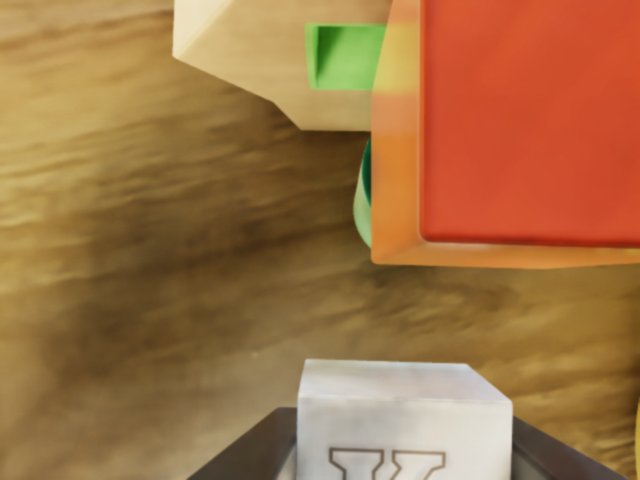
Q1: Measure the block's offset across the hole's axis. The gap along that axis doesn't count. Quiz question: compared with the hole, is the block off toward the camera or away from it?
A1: Toward it

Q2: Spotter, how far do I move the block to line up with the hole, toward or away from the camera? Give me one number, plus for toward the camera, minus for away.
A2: -8.8 mm

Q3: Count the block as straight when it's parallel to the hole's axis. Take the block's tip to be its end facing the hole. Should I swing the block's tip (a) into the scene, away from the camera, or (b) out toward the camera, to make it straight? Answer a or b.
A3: a

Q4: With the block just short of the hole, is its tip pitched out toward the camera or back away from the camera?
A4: Out toward the camera
